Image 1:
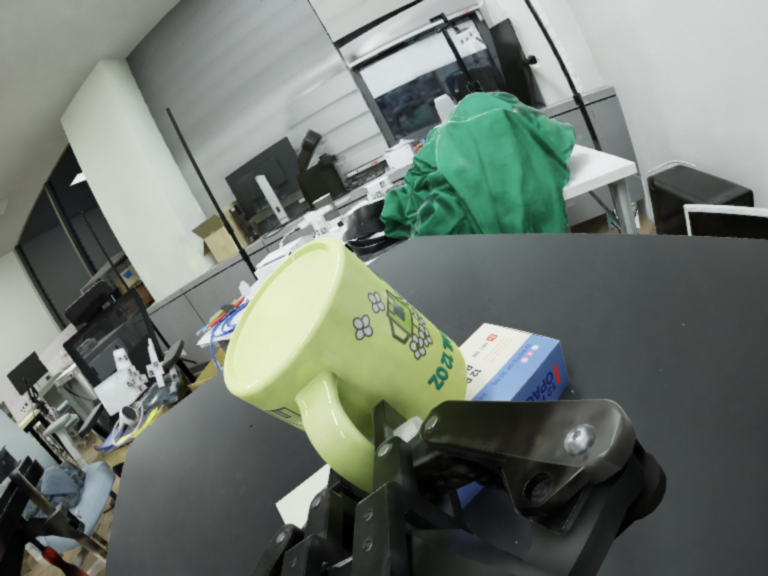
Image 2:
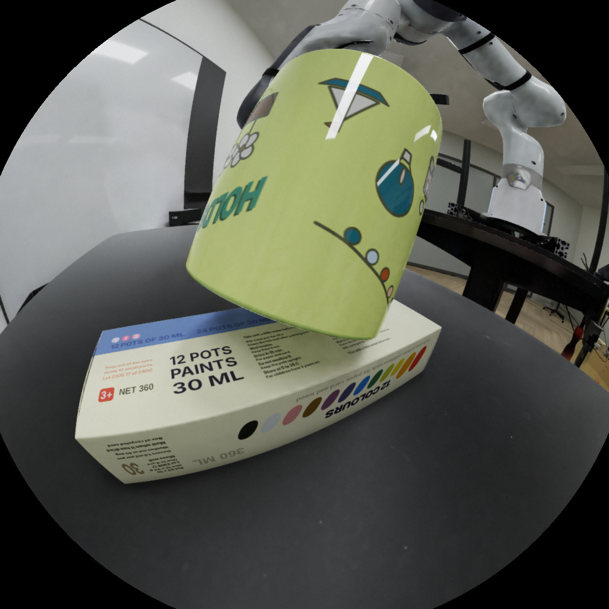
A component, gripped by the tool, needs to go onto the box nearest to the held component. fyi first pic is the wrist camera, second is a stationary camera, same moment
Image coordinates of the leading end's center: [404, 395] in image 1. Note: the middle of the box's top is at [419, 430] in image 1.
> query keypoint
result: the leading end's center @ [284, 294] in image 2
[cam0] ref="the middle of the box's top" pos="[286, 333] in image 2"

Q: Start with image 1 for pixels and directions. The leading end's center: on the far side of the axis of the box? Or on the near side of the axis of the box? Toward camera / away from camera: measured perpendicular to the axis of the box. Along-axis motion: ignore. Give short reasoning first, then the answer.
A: Image 1: leading end at [404, 395], box at [419, 430]
Image 2: leading end at [284, 294], box at [286, 333]
Let g be the gap along the axis, d the offset away from image 1's camera, and s the offset to the right in image 1
s ≈ 3.7 mm
In image 1 it looks 22.5 mm out along the axis: 0.74 g + 0.68 d - 0.01 s = 22.5
In image 2 it looks 16.7 mm out along the axis: 0.83 g - 0.55 d - 0.12 s = 16.7
Solving: g = 24.8 mm, d = 6.2 mm
=> far side
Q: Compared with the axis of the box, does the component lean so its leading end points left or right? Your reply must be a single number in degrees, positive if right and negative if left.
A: 18
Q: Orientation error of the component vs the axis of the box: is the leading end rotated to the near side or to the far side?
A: far side
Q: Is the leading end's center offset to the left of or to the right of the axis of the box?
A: right
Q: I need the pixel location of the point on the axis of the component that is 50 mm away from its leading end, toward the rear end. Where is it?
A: [344, 357]
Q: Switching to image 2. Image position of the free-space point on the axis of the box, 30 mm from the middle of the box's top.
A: [290, 278]
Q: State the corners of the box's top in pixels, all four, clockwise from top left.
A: [100, 329], [373, 286], [443, 326], [71, 438]
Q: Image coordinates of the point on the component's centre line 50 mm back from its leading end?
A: [324, 188]
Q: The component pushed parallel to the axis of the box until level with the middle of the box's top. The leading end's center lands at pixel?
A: [280, 341]
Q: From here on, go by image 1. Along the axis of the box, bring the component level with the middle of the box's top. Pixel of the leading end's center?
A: [421, 422]
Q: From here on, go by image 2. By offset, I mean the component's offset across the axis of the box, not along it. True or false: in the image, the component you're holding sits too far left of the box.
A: True
